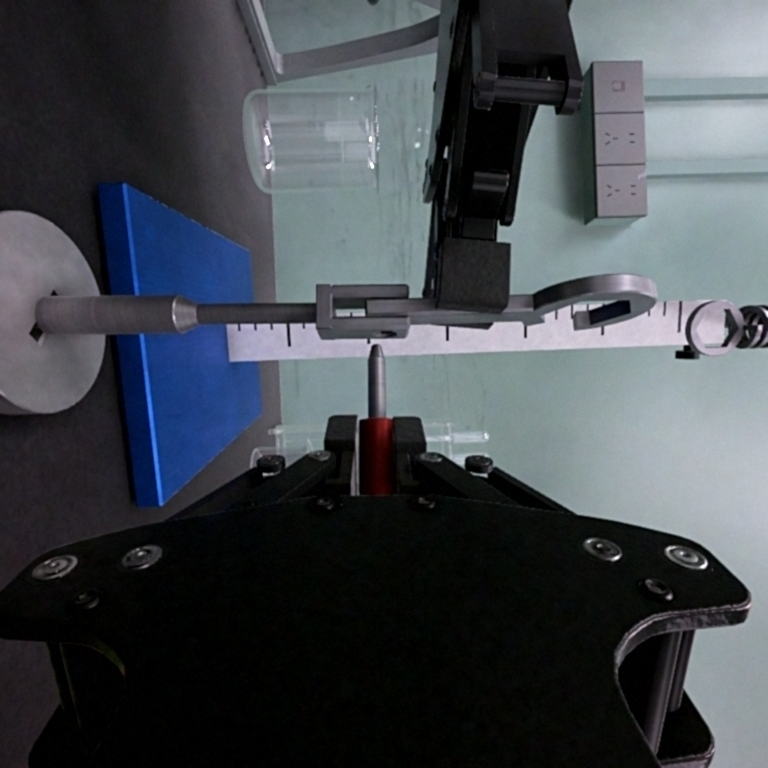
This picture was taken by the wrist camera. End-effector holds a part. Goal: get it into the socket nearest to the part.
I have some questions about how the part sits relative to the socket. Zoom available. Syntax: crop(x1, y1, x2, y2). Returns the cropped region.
crop(320, 290, 490, 460)
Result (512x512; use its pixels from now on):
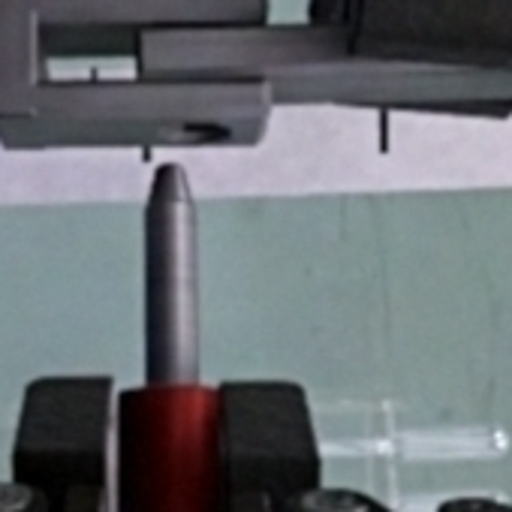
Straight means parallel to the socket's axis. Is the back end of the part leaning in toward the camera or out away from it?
toward
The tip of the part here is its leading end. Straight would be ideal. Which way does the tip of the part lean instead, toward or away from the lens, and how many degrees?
Away from the lens, 4°
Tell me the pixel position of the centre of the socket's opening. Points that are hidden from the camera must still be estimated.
[195, 131]
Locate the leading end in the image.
[169, 165]
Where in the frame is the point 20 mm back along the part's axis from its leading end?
[171, 374]
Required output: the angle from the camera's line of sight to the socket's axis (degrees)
74
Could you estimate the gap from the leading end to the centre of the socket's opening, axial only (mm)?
3.3
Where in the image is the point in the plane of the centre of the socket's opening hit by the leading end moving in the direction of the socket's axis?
[169, 131]
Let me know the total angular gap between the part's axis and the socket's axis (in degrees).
4
